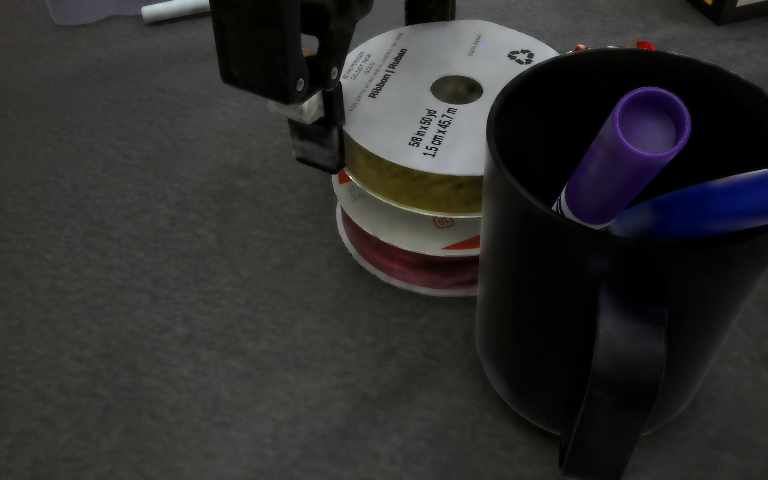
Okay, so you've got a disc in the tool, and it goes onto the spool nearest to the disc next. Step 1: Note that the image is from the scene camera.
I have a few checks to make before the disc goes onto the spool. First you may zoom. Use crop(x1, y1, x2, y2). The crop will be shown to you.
crop(210, 0, 640, 430)
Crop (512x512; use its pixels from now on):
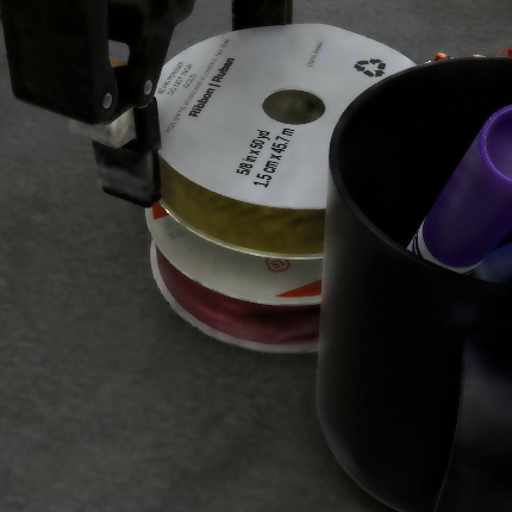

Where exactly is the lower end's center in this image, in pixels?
(289, 157)

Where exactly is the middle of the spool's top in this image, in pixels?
(285, 197)

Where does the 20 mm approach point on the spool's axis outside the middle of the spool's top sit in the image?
(286, 152)

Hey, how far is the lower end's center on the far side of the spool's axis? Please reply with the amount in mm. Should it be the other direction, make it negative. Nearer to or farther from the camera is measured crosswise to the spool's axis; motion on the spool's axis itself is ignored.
6

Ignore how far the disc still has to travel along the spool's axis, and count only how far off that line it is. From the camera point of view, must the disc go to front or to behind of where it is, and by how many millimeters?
To front, 6 mm

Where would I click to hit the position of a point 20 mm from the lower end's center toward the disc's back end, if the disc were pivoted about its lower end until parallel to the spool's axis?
(290, 109)

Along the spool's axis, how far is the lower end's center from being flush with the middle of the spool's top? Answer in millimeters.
13 mm

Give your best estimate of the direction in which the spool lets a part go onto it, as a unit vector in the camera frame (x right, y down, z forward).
[0.04, 0.68, 0.73]

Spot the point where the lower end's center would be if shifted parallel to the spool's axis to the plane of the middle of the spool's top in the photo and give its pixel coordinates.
(288, 186)

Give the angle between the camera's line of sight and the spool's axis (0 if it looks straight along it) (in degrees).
49°

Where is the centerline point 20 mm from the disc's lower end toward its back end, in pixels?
(293, 109)

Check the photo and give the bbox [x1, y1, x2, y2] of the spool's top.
[145, 112, 429, 303]

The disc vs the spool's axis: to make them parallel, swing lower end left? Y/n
No

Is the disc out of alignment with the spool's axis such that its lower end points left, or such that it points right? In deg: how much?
Left, 2°

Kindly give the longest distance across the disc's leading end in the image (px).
292 px

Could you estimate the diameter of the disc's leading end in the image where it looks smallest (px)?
184 px
